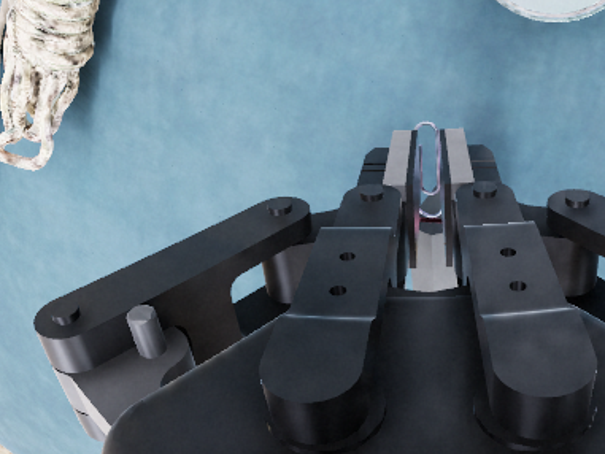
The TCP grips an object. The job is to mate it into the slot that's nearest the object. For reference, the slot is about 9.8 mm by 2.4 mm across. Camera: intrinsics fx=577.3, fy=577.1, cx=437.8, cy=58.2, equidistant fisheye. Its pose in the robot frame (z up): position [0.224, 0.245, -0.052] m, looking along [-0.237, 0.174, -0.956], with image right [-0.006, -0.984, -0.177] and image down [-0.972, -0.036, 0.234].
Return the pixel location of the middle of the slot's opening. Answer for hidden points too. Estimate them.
(436, 220)
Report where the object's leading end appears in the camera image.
(430, 217)
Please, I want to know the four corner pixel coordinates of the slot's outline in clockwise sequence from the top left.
(420, 217), (454, 219), (452, 223), (419, 221)
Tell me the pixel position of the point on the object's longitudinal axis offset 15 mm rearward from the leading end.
(429, 168)
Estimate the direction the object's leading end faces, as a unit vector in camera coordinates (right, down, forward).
[0.03, 1.00, 0.09]
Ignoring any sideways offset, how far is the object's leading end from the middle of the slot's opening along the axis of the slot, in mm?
1 mm
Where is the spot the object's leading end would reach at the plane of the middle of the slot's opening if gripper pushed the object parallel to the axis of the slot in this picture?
(431, 221)
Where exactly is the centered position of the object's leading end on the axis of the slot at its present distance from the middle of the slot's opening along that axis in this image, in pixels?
(436, 217)
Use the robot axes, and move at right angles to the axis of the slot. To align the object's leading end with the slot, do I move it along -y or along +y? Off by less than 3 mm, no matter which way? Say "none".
none
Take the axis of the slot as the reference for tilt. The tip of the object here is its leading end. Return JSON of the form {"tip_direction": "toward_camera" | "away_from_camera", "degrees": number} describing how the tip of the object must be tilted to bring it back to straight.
{"tip_direction": "away_from_camera", "degrees": 8.0}
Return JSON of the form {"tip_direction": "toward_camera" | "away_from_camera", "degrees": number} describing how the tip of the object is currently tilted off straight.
{"tip_direction": "toward_camera", "degrees": 8.0}
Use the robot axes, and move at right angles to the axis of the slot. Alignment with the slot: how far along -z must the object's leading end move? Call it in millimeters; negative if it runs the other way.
1
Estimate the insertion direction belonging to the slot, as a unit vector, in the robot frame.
[-1.00, -0.03, 0.00]
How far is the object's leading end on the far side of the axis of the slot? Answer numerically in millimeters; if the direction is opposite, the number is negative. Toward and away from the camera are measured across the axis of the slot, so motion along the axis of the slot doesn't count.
0
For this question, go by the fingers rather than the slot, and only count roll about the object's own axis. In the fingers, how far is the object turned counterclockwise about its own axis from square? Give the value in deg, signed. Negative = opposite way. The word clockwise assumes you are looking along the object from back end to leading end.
-13.4
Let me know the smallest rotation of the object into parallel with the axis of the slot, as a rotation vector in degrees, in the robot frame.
[0, -8, -1]
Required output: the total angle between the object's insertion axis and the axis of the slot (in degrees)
8.0 degrees
